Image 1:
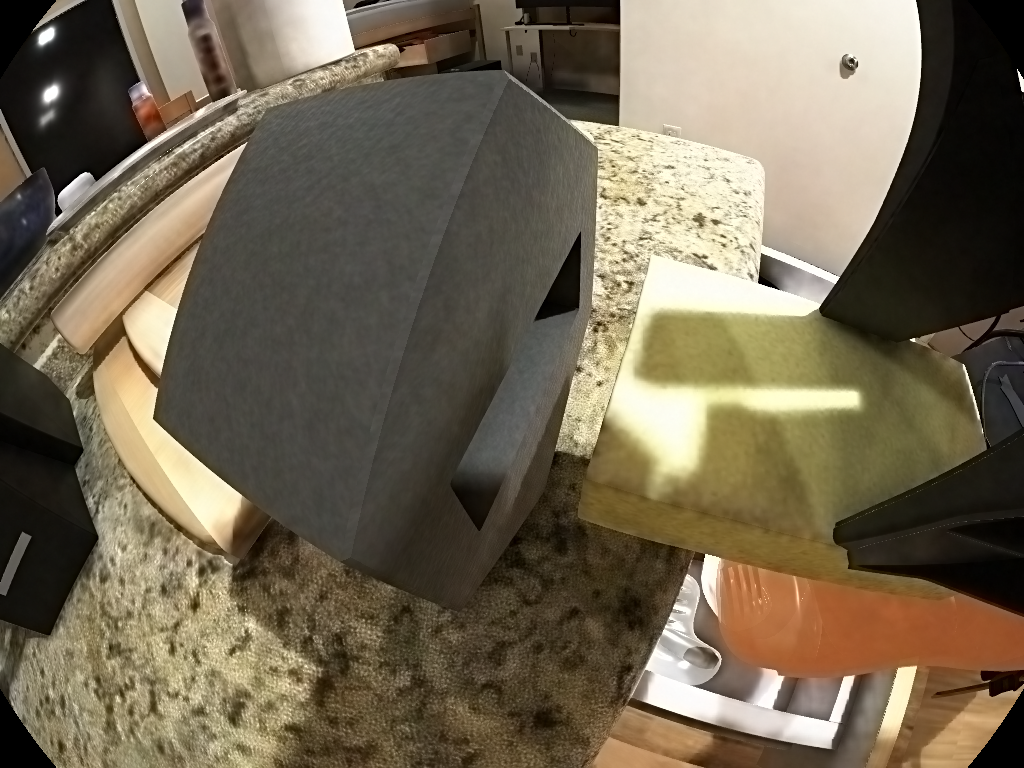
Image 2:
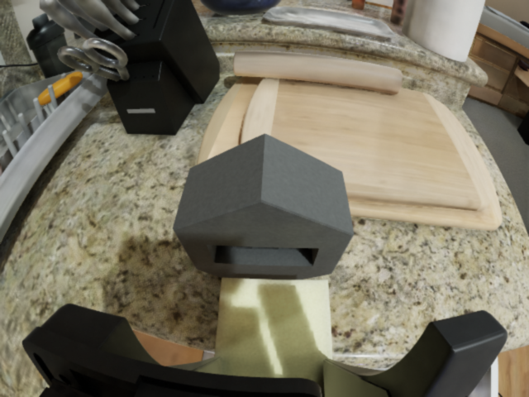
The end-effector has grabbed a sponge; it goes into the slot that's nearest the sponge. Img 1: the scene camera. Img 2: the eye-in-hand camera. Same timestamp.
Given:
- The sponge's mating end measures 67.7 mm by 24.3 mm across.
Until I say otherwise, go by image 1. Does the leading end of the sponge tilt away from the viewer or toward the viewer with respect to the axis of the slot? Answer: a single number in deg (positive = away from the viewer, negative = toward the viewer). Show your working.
If it were straight, the sponge would be seen about 87° from end-on
It's seen about 87° from end-on
Its back end leans 87 - 87 = 0°
=> 0
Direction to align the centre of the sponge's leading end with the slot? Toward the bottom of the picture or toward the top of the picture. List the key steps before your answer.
Leading end at (620, 373), slot at (535, 368)
Gap along the axis ≈ 18.2 mm
Pushed straight in, it lands at (548, 354)
Its miss has a component of 16.6 px toward the top of the picture
Scale that way ≈ 4.22 px/mm
Offset = 16.6 / 4.22 = 3.9 mm
=> Down
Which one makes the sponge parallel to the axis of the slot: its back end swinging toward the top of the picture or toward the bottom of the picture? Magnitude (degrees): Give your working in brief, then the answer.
Leading end at (620, 373)
50 mm back along its center line: (808, 427)
If it were straight, that would be at (809, 427)
The difference has a component of 0.3 px toward the bottom of the picture
At about 4.12 px/mm, that's 0.3 / 4.12 = 0.1 mm
Its back end leans asin(0.1 / 50) = 0° that way
=> 0 degrees
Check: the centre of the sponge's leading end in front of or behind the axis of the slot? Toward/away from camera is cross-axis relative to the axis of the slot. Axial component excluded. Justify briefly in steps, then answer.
Image 1: leading end at (620, 373), slot at (535, 368)
Image 2: leading end at (274, 284), slot at (262, 256)
Let g be the gap along the axis, d the offset away from image 1's camera, and s the offset downward in image 1
s ≈ -3.9 mm
In image 1 it looks 19.9 mm out along the axis: 0.97 g + 0.25 d + 0.01 s = 19.9
In image 2 it looks 8.7 mm across the axis (right is positive): 0.63 d - 0.78 s = 8.7
Solving: g = 18.2 mm, d = 9.0 mm
=> Behind
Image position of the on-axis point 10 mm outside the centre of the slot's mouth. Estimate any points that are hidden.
(577, 379)
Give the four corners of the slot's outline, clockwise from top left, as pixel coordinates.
(581, 229), (579, 309), (479, 532), (449, 484)
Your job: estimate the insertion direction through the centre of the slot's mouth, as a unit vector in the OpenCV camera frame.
[-0.92, -0.26, 0.30]
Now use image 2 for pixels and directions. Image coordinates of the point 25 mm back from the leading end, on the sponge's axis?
(273, 321)
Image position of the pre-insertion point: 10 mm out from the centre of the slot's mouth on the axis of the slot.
(262, 270)
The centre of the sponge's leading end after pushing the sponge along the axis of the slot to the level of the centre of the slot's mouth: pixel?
(275, 260)
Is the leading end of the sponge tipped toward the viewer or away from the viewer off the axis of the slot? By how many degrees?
0 degrees
